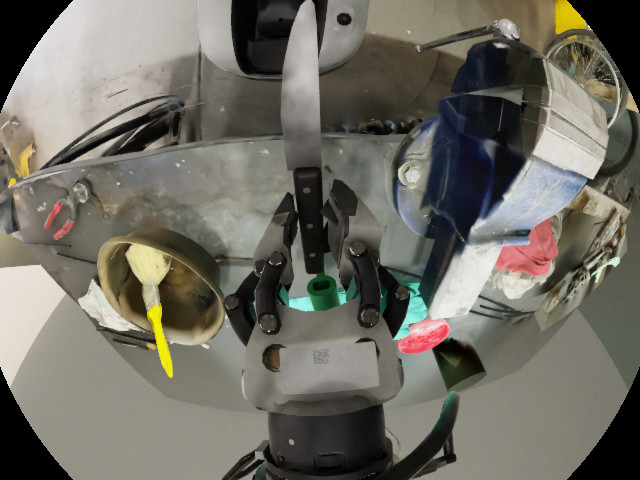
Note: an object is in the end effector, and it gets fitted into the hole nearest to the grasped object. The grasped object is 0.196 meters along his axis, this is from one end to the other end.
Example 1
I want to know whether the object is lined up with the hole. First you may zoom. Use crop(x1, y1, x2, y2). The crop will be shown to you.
crop(240, 210, 370, 340)
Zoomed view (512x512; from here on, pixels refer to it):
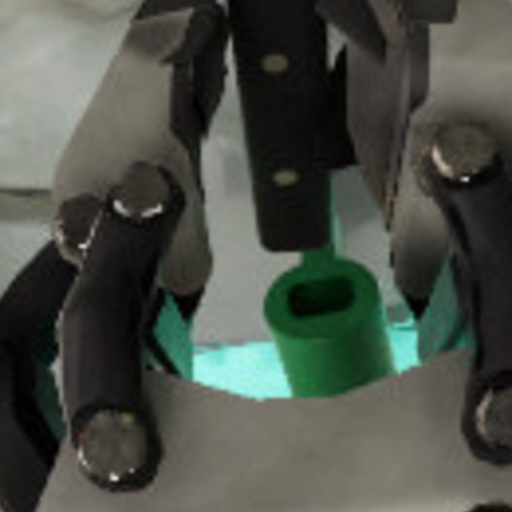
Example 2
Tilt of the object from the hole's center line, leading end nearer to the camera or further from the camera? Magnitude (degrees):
Further, 17 degrees
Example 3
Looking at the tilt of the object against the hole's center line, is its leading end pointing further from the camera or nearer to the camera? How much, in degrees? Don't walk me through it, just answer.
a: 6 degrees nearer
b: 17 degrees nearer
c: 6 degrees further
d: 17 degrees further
d
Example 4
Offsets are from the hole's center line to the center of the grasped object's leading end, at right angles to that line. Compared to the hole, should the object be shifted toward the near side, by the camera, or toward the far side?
Toward the far side, 8.4 mm.
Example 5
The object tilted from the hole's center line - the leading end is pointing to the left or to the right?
Left
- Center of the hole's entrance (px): (320, 296)
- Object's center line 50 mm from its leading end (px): (283, 85)
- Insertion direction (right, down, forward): [0.20, 0.82, 0.54]
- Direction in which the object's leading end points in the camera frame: [0.03, 0.66, 0.75]
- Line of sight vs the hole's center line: 47 degrees
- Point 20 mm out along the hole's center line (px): (304, 238)
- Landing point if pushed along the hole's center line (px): (320, 321)
